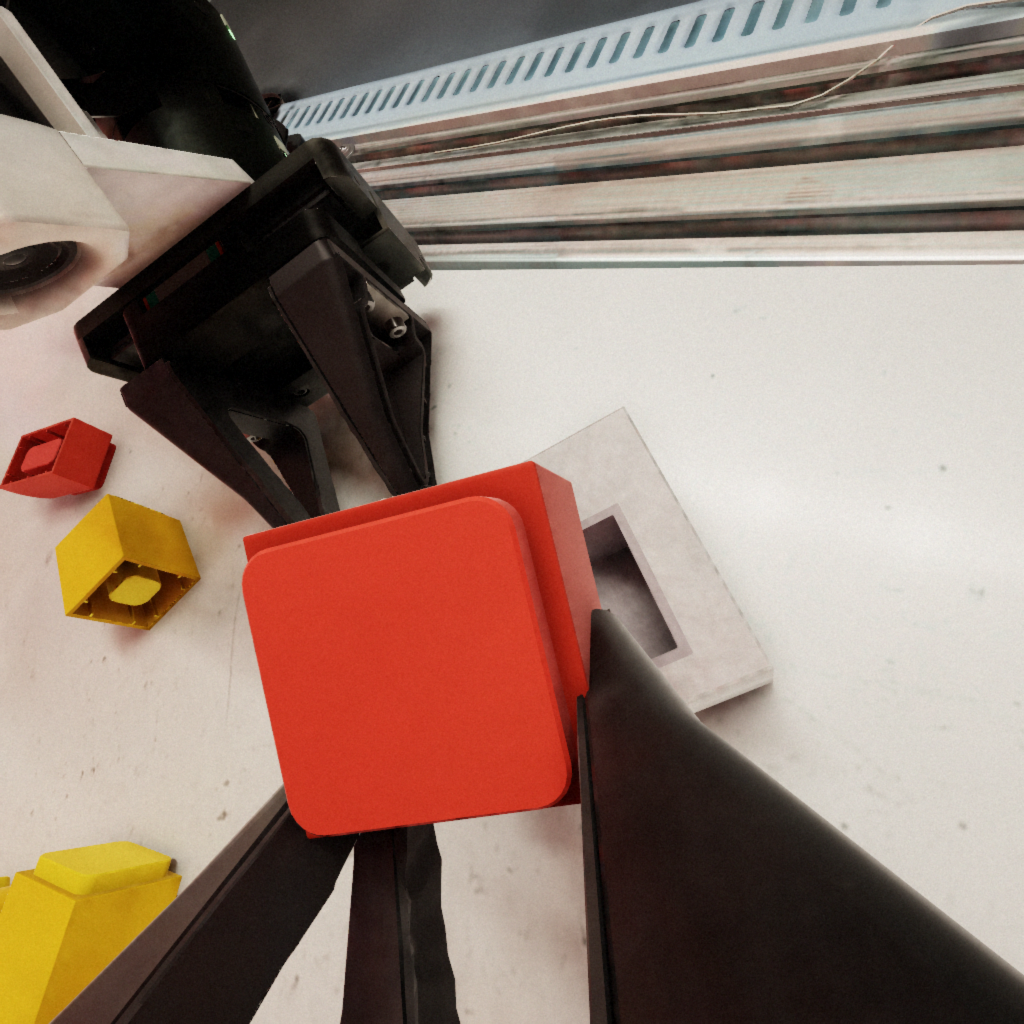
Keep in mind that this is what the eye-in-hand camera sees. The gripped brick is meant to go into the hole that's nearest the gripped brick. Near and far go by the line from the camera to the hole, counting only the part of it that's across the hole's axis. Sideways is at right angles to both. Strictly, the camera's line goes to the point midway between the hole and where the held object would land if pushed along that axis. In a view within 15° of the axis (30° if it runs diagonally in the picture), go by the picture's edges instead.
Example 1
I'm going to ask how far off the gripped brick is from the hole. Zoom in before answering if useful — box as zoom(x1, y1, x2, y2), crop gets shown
zoom(200, 370, 800, 970)
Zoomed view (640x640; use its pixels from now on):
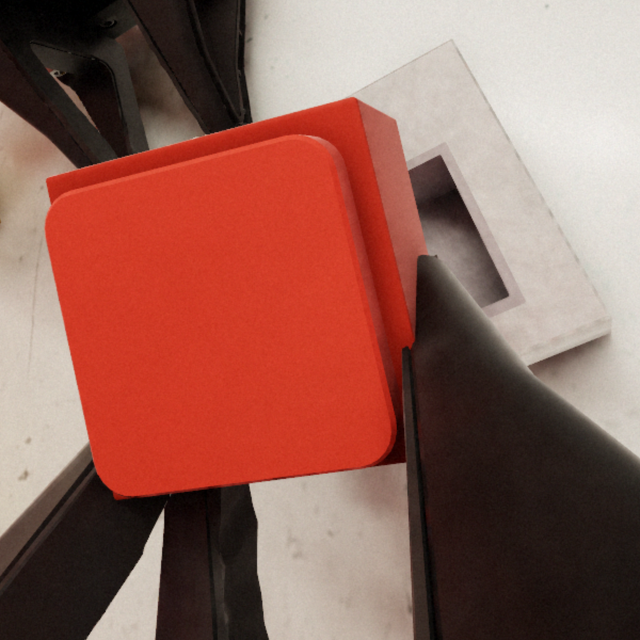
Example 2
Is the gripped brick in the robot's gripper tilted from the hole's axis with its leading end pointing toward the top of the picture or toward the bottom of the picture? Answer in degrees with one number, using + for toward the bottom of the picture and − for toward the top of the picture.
-13
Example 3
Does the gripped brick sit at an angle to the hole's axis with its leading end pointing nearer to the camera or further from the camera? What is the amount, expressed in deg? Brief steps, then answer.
Leading end at (321, 240)
30 mm back along its center line: (258, 286)
If it were straight, that would be at (207, 180)
The difference has a component of 82.5 px nearer to the camera
At about 7.4 px/mm, that's 82.5 / 7.4 = 11.1 mm
Its back end leans asin(11.1 / 30) = 22° that way, so its leading end points further from the camera
=> further, 22°
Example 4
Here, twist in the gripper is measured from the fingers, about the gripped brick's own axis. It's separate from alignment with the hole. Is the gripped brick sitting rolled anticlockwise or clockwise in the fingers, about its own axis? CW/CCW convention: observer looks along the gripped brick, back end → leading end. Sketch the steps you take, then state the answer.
Across its leading end, its midline runs from (298, 142) to (344, 340)
Square in the fingers, that would run from (278, 150) to (365, 334)
So it's rolled about 13° clockwise
=> clockwise
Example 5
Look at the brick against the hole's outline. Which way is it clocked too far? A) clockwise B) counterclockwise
A
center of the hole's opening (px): (401, 253)
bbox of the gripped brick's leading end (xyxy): [206, 118, 445, 357]
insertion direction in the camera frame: [0.41, 0.36, 0.84]
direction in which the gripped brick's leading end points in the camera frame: [0.20, -0.01, 0.98]
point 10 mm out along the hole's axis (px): (385, 243)
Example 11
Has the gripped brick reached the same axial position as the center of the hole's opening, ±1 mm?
no
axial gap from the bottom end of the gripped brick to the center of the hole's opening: 34.0 mm
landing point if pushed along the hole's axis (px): (390, 277)
